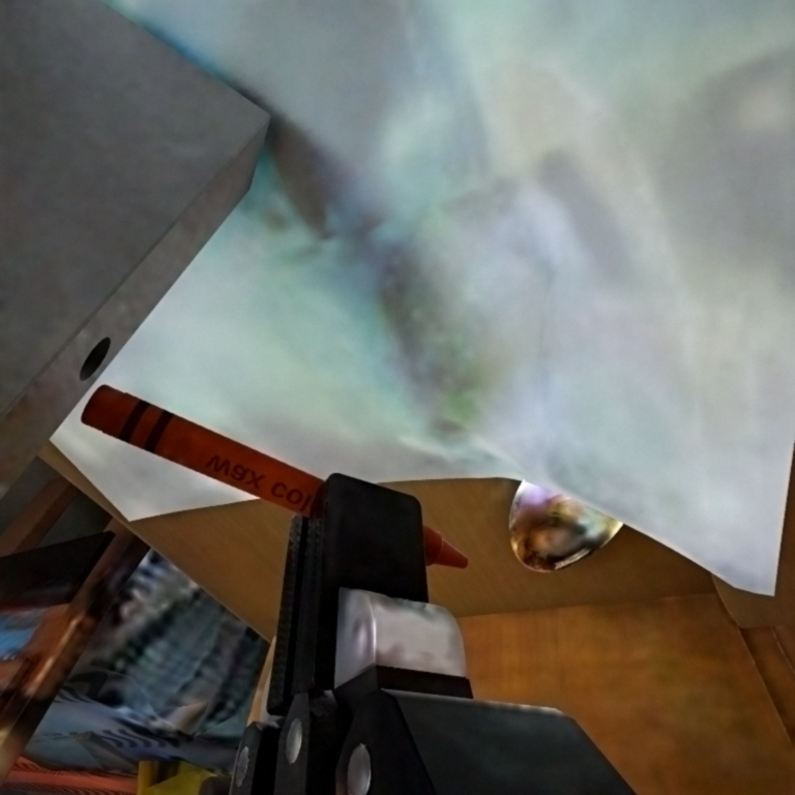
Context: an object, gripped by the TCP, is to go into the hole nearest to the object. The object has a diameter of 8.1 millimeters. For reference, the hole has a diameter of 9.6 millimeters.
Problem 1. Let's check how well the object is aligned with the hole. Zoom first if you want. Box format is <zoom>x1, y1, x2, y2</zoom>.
<zoom>0, 230, 370, 600</zoom>
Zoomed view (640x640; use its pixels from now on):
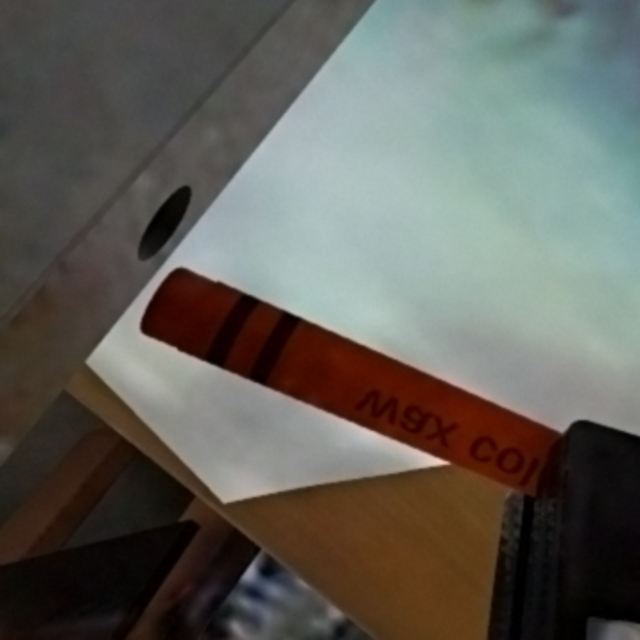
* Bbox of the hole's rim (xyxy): [137, 185, 191, 260]

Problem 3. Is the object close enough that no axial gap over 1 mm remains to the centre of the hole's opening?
No
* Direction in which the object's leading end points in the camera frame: [-0.85, -0.44, -0.29]
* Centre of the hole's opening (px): (165, 223)
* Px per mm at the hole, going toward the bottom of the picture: 9.2

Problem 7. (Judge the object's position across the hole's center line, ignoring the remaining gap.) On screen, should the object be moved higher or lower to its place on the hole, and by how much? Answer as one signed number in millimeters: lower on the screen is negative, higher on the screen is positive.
+7.3 mm

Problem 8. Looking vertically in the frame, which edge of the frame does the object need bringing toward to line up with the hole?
The top edge

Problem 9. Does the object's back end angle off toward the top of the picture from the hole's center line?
Yes

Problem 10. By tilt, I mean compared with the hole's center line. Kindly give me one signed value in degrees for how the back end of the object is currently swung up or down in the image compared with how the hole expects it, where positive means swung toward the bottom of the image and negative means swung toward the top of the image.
-2.3°
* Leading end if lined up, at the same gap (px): (212, 246)
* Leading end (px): (159, 298)
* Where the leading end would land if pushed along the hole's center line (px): (107, 273)

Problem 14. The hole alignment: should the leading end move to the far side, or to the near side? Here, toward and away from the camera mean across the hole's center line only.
Far side
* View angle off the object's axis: 79.0°

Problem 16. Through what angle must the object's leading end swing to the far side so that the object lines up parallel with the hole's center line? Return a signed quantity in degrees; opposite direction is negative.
2.5
